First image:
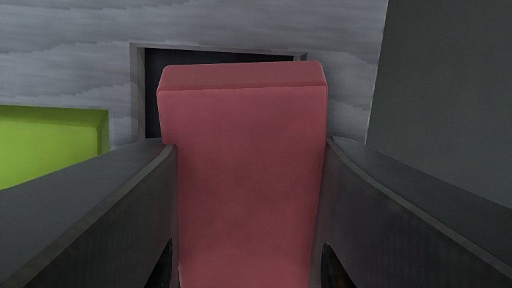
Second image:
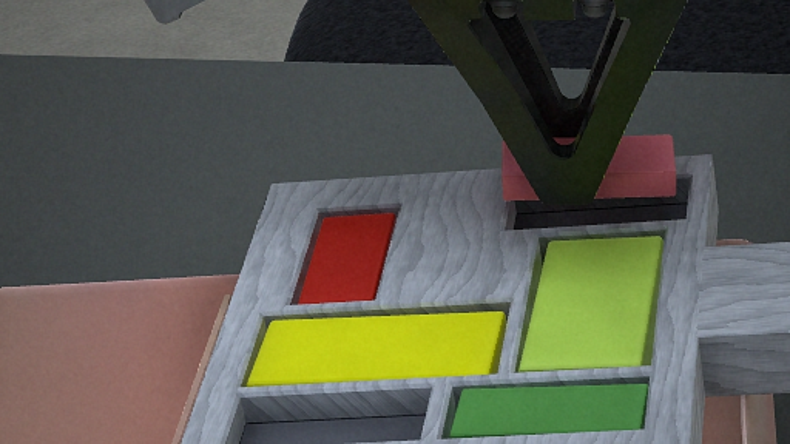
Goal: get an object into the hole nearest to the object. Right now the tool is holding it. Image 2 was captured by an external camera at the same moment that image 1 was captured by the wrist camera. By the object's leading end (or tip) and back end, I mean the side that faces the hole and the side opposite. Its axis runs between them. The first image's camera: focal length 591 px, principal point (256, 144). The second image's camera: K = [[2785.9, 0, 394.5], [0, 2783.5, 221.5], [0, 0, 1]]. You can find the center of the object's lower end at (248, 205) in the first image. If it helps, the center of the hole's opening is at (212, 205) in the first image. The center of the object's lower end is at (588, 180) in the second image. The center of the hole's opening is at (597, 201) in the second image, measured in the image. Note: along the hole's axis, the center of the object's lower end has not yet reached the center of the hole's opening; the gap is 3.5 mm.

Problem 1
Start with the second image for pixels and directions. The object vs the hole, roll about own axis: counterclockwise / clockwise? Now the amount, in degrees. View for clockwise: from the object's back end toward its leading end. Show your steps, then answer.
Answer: Across its leading end, its midline runs from (502, 182) to (674, 178)
Matched to the hole, that would run from (503, 178) to (674, 182)
So it's rolled about 6° counterclockwise
Answer: counterclockwise, 6 degrees
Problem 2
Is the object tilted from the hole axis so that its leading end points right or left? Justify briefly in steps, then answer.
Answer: Leading end at (588, 180)
10 mm back along its center line: (587, 146)
If it were straight, that would be at (583, 145)
The difference has a component of 4.0 px right
At about 4.01 px/mm, that's 4.0 / 4.01 = 1.0 mm
Its back end leans asin(1.0 / 10) = 6° that way, so its leading end points left
Answer: left
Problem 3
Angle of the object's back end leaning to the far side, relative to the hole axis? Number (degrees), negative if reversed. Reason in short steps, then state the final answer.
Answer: Leading end at (588, 180)
10 mm back along its center line: (587, 146)
If it were straight, that would be at (583, 145)
The difference has a component of 0.5 px to the near side
At about 1.9 px/mm, that's 0.5 / 1.9 = 0.3 mm
Its back end leans asin(0.3 / 10) = 2° that way, so its leading end points to the far side
Answer: -2
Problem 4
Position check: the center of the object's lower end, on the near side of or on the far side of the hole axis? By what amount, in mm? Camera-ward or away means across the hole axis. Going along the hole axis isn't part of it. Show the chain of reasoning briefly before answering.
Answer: The second image: leading end at (588, 180), hole at (597, 201)
The first image: leading end at (248, 205), hole at (212, 205)
Let g be the gap along the axis, d the offset away from the second image's camera, and s the offset to the right in the second image
s ≈ -1.5 mm
In the second image it looks 5.6 mm out along the axis: 0.87 g + 0.49 d = 5.6
In the first image it looks 4.9 mm across the axis (right is positive): 0.99 d + 0.15 s = 4.9
Solving: g = 3.5 mm, d = 5.2 mm
Answer: far side, 5.2 mm
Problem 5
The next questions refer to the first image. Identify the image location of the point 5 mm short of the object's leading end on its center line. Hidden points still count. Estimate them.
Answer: (248, 228)
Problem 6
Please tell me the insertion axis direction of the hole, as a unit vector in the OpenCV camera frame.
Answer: [-0.04, -0.42, 0.91]
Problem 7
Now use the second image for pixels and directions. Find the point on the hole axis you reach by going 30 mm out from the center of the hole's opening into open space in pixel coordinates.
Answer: (583, 96)
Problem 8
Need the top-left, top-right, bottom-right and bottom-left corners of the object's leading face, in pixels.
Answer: (503, 163), (672, 159), (676, 197), (502, 202)
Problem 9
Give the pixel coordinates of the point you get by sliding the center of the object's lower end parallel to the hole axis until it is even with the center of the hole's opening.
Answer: (590, 192)
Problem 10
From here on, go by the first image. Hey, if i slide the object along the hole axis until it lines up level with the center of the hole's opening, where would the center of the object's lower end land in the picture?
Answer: (247, 193)
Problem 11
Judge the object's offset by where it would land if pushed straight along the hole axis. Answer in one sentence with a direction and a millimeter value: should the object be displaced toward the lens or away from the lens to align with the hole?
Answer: It should be displaced 2.0 mm away from the lens.
